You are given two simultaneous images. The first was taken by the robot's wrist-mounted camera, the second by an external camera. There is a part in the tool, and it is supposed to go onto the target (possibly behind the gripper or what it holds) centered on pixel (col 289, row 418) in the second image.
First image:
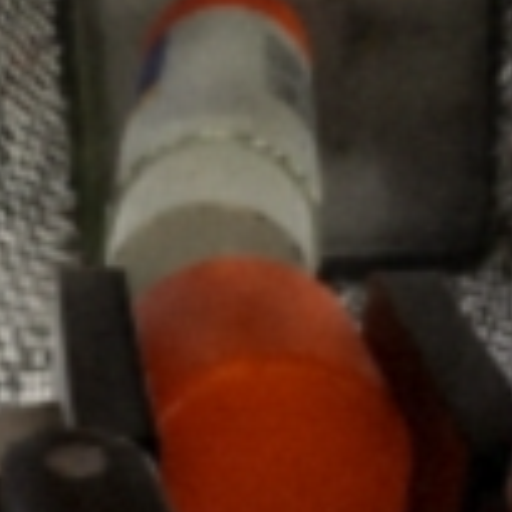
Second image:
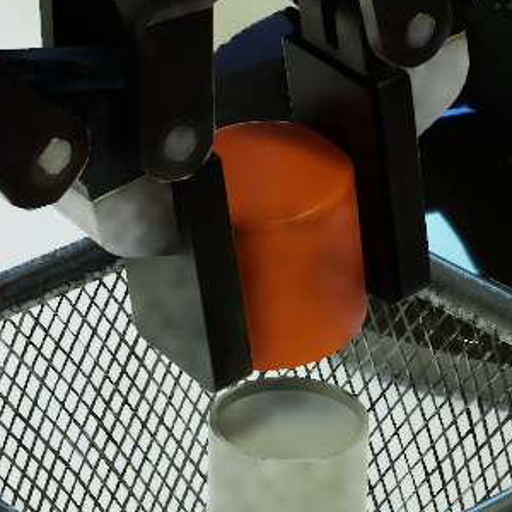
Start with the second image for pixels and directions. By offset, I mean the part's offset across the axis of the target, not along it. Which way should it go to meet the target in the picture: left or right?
Right

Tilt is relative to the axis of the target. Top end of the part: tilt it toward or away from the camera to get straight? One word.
away

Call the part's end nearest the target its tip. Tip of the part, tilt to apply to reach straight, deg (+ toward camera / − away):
7°

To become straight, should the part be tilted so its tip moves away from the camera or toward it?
It should be tilted so its tip moves toward the camera.

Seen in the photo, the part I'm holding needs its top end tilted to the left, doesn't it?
No

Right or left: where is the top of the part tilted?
left

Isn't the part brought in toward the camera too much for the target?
Yes

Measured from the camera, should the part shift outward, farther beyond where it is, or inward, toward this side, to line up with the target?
Outward

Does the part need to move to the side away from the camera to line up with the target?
Yes
